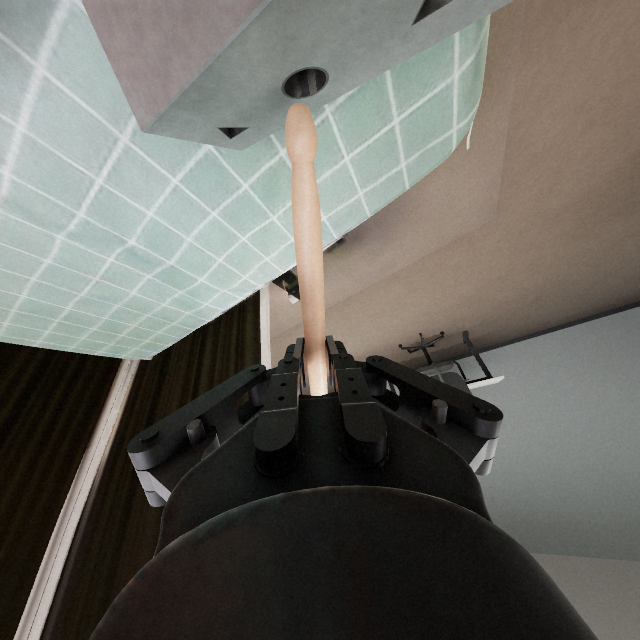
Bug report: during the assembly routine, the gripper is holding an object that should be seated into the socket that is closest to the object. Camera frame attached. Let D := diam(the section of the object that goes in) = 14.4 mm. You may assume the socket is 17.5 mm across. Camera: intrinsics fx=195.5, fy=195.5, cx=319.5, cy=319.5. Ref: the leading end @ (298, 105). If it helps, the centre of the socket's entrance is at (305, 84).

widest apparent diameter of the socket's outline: 44 px
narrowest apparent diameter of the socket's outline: 26 px
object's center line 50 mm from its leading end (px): (307, 235)
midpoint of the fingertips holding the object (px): (315, 351)
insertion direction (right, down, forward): [-0.19, -0.87, -0.46]
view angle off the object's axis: 75 degrees
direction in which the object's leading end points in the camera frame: [-0.04, -0.84, -0.55]
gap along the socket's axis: 6.4 mm
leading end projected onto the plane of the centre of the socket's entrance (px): (294, 82)
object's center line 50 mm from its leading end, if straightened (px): (321, 235)
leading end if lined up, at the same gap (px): (308, 106)

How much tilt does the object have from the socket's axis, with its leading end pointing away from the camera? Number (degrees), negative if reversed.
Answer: -6

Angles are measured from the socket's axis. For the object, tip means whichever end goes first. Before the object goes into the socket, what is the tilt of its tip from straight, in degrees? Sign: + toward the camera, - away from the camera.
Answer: +6°

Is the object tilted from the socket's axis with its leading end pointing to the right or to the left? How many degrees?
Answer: right, 8 degrees

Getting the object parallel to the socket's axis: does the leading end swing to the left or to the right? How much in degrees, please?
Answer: left, 8 degrees

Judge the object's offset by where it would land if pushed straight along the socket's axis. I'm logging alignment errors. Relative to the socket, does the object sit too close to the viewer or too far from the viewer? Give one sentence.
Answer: It sits too close to the viewer.

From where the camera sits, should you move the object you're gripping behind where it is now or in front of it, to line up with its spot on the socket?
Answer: Behind
